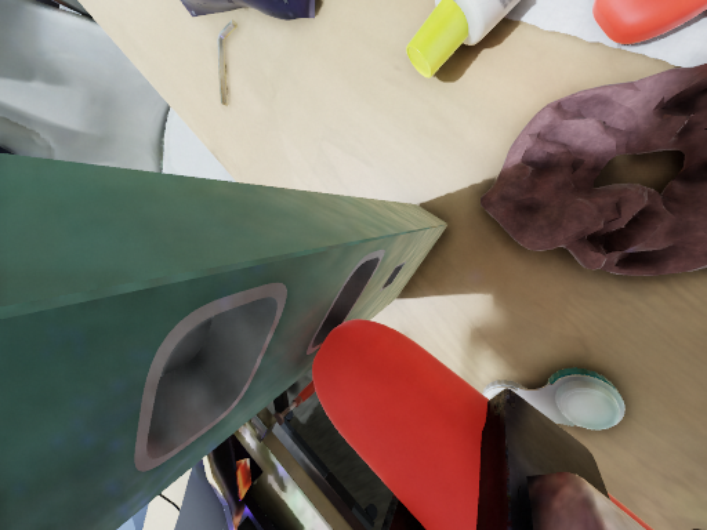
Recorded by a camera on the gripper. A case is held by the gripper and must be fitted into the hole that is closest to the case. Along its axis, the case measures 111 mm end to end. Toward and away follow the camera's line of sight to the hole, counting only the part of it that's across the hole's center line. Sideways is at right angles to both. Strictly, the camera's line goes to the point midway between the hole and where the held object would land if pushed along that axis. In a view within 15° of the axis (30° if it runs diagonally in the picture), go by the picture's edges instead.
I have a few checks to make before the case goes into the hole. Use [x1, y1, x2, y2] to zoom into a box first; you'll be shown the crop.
[170, 110, 590, 530]
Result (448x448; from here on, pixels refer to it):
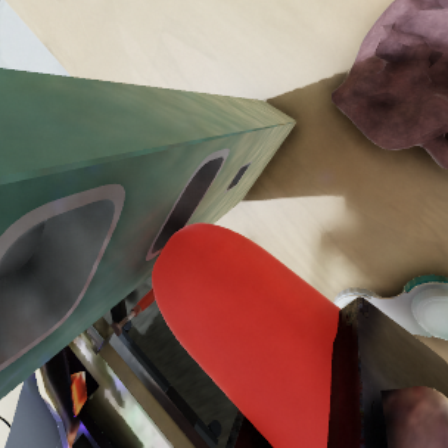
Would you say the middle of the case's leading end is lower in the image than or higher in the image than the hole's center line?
lower
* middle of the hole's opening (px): (187, 207)
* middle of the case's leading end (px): (167, 247)
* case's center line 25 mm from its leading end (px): (229, 305)
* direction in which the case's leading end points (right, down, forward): [-0.76, -0.58, 0.30]
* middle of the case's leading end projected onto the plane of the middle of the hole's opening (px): (161, 241)
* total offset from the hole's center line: 14.2 mm
